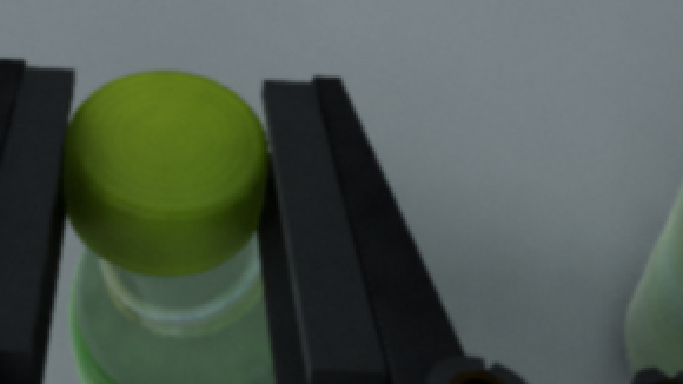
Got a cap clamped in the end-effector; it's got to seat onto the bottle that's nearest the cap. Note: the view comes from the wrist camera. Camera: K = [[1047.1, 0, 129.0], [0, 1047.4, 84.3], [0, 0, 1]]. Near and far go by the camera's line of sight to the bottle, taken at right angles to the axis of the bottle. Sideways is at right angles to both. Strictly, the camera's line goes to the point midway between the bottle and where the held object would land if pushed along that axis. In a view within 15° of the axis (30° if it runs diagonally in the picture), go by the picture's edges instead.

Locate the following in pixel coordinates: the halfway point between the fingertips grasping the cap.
(165, 129)
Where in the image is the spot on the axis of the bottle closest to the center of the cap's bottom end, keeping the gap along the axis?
(149, 169)
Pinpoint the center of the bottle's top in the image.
(168, 210)
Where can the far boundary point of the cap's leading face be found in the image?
(129, 124)
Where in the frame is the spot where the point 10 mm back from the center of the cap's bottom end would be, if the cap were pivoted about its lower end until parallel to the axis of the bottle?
(149, 162)
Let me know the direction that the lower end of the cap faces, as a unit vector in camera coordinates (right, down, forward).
[-0.03, 0.71, 0.70]
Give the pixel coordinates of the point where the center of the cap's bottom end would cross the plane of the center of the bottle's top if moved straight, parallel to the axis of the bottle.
(181, 234)
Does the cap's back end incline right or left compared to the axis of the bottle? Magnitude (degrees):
18° right
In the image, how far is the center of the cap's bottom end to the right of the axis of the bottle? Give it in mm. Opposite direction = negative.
+0.3
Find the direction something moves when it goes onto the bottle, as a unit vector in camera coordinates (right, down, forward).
[0.23, 0.54, 0.81]
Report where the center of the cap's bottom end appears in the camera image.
(163, 194)
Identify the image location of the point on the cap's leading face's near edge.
(201, 272)
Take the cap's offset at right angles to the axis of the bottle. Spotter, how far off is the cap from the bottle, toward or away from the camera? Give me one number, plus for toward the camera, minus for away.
+5.0 mm
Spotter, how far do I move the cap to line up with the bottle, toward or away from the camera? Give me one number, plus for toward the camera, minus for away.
-5.0 mm
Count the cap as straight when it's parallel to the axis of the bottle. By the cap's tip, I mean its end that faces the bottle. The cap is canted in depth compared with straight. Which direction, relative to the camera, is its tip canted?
Toward the camera
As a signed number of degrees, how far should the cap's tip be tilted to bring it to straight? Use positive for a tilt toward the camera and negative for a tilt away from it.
-6°
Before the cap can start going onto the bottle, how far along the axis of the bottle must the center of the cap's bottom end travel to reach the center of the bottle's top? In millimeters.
14.3 mm
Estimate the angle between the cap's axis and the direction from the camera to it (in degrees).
39
